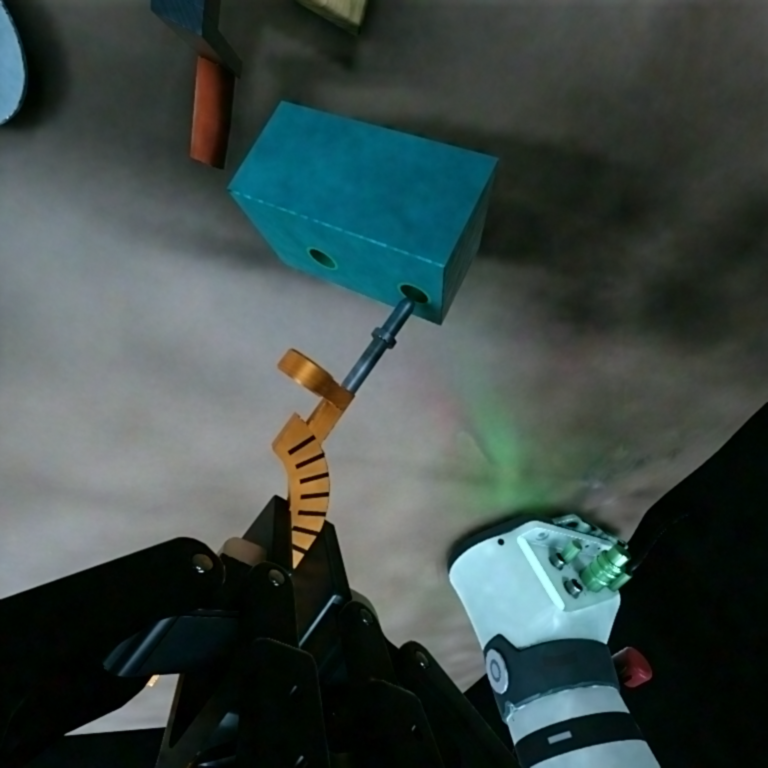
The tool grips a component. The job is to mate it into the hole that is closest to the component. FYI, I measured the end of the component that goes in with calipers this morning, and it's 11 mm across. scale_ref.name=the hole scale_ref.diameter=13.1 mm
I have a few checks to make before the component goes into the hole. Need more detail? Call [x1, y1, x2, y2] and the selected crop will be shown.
[340, 250, 470, 380]
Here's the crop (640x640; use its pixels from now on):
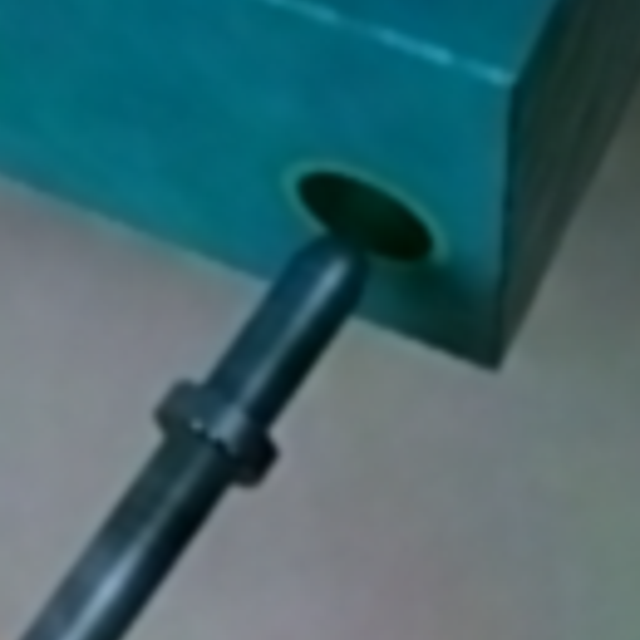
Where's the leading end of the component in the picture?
(346, 250)
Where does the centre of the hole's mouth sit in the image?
(364, 217)
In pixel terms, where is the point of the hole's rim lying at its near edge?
(379, 188)
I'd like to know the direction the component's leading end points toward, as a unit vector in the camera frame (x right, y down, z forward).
[0.56, -0.81, 0.14]
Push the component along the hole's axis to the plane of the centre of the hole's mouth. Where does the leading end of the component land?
(363, 217)
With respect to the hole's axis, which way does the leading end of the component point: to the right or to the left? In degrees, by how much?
Right, 8°
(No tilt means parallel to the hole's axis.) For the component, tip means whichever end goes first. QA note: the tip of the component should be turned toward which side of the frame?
Left
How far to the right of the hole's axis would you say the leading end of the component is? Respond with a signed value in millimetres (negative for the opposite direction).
-0.1
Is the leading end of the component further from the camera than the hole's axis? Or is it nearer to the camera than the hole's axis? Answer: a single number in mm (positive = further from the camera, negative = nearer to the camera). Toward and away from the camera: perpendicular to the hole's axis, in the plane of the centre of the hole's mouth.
0.1
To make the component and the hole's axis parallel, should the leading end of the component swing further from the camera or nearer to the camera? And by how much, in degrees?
0°
